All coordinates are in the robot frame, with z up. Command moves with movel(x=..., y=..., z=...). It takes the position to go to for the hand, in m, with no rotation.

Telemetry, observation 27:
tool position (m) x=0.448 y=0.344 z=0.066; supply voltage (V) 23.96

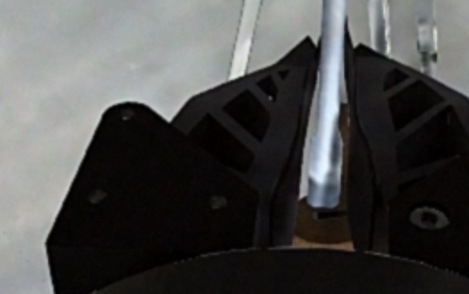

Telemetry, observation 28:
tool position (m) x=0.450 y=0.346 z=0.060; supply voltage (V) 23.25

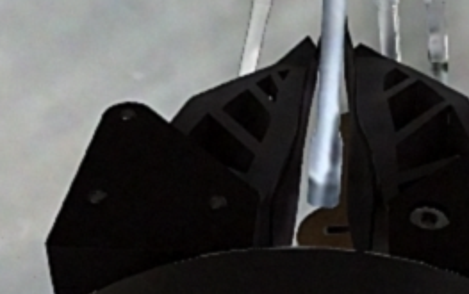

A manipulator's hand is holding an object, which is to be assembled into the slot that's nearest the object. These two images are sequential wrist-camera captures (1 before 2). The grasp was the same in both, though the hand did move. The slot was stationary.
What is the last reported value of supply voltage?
23.25 V

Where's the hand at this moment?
x=0.450 y=0.346 z=0.060

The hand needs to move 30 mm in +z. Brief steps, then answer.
Now at x=0.450 y=0.346 z=0.060
Move by x=0.000 y=0.000 z=0.030
x: 0.450 + 0.000 = 0.450
y: 0.346 + 0.000 = 0.346
z: 0.060 + 0.030 = 0.090
=> movel(x=0.450, y=0.346, z=0.090)

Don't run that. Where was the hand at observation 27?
x=0.448 y=0.344 z=0.066
